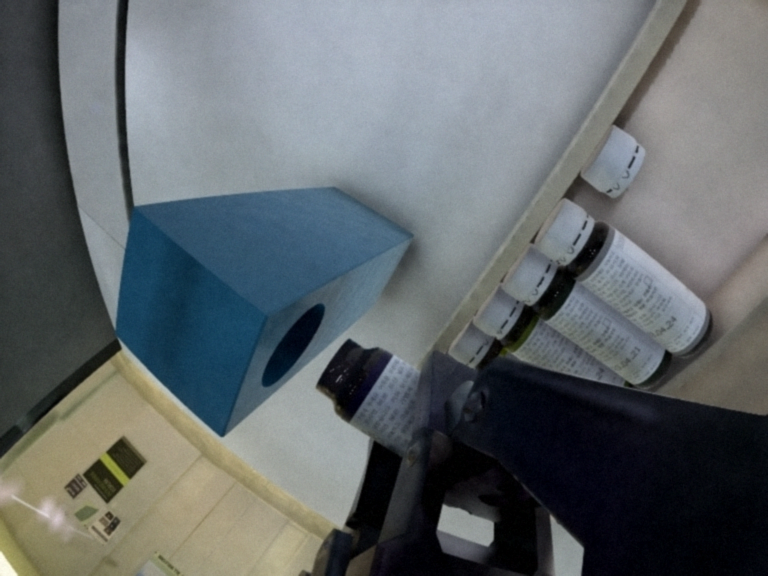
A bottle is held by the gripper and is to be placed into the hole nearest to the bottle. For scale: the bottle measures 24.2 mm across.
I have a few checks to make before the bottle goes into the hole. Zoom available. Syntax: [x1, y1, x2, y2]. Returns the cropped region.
[240, 260, 480, 500]
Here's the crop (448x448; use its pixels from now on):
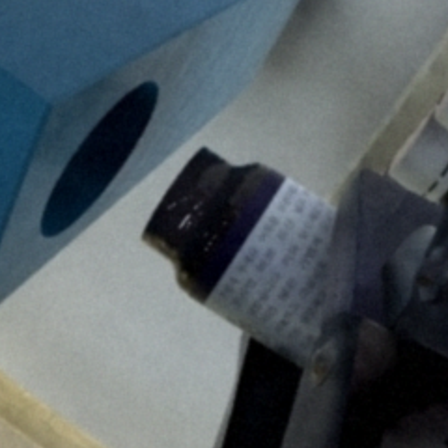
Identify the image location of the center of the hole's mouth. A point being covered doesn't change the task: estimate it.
[101, 160]
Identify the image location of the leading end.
[173, 194]
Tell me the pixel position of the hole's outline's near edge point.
[79, 146]
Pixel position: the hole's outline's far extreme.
[118, 172]
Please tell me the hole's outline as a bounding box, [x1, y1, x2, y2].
[40, 80, 158, 237]
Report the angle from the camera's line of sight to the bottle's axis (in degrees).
83.3°
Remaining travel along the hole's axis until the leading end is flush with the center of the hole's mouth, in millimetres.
10.2 mm
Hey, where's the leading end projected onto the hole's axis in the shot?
[157, 201]
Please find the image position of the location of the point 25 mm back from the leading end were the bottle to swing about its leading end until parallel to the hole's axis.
[305, 283]
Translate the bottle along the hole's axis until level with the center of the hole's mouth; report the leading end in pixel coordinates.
[122, 157]
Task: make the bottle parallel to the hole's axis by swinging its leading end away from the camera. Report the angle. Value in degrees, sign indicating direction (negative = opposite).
+0.9
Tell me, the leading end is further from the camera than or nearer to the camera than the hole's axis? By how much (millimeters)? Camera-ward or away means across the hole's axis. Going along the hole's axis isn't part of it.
Further, 10.0 mm
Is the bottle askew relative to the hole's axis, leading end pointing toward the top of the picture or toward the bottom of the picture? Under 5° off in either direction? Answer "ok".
ok
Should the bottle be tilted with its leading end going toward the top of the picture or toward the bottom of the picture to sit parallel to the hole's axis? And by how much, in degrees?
Up, 1.4°
